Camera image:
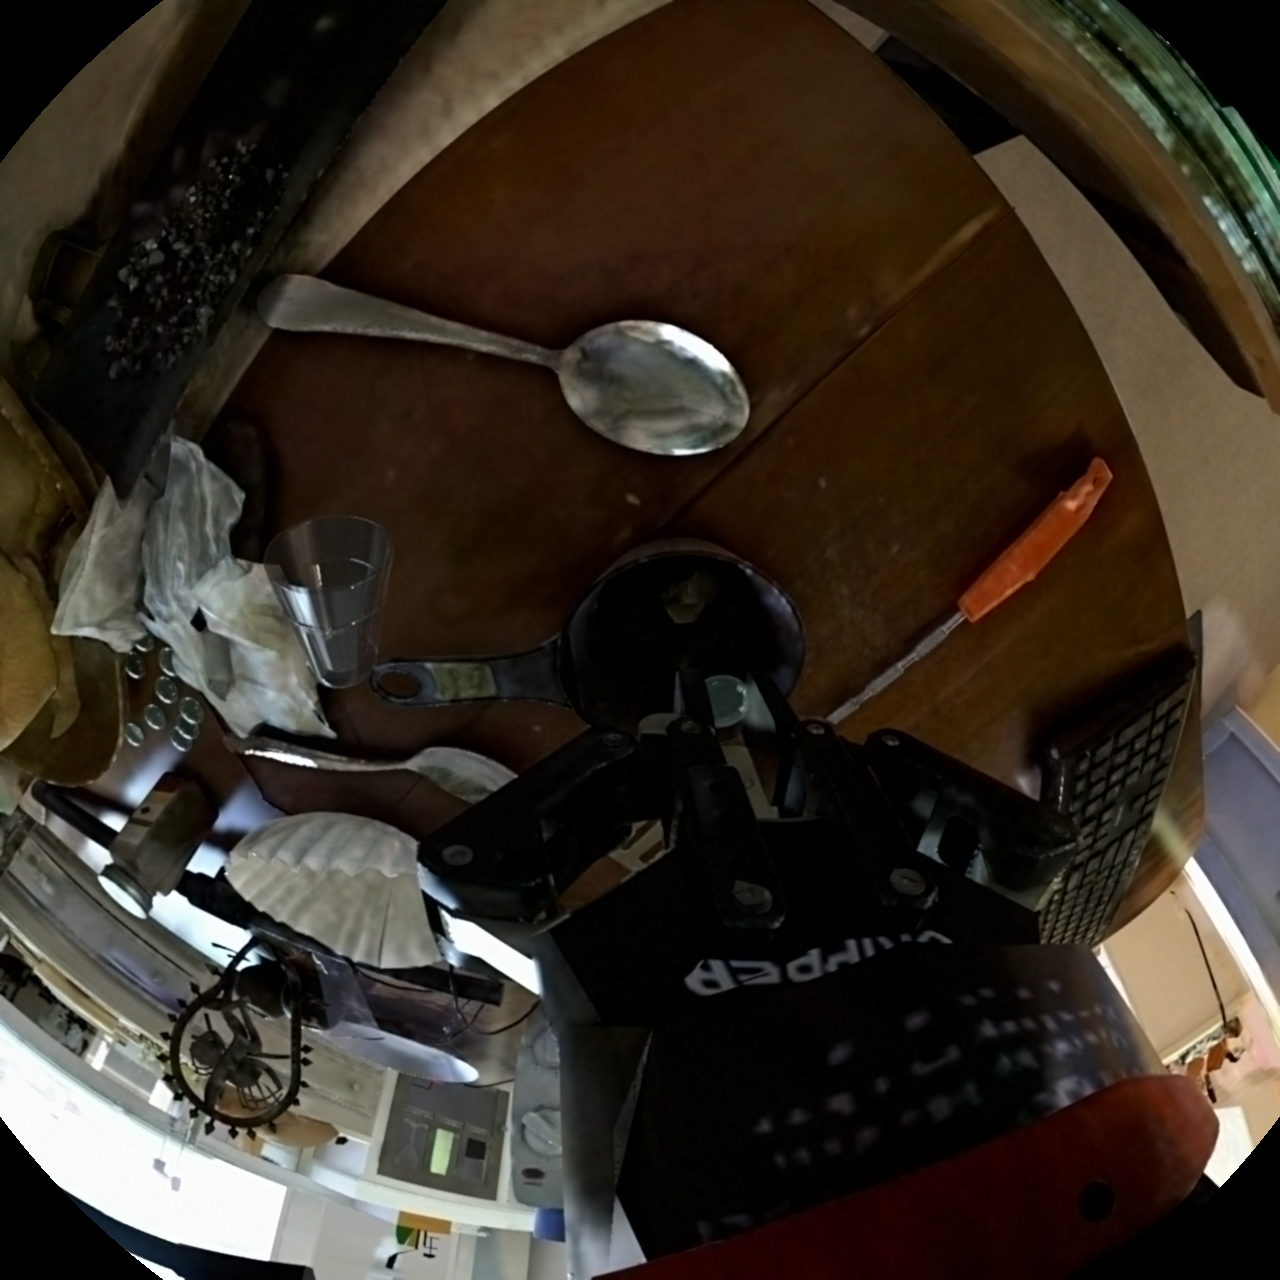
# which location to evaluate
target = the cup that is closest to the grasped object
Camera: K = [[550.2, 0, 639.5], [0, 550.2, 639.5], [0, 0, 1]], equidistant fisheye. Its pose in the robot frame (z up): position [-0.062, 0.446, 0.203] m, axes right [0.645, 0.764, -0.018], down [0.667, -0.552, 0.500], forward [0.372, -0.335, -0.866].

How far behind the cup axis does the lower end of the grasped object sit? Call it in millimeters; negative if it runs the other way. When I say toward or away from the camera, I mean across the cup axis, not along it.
-1.3
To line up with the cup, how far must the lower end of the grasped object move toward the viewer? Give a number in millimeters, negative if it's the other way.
-1.3
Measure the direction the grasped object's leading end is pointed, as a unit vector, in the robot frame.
[-0.06, 0.03, -1.00]
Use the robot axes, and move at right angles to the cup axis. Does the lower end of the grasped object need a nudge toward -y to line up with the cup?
yes
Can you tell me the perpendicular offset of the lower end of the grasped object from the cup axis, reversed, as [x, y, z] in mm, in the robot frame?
[-4.2, -9.7, 0.0]
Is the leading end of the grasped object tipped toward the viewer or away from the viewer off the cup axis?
toward
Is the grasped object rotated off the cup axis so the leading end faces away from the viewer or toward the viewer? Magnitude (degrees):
toward, 4 degrees
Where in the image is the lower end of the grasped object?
(719, 694)
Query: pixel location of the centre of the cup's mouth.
(684, 665)
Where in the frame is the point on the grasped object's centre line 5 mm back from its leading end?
(721, 704)
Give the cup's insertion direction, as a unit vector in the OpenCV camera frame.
[0.02, -0.50, 0.87]
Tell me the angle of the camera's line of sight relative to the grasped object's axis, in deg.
40 degrees
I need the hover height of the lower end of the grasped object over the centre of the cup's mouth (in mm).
21.6 mm
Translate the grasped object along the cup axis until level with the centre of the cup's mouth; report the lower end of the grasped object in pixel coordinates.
(713, 658)
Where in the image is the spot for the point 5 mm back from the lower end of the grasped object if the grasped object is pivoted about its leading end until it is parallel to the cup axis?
(721, 703)
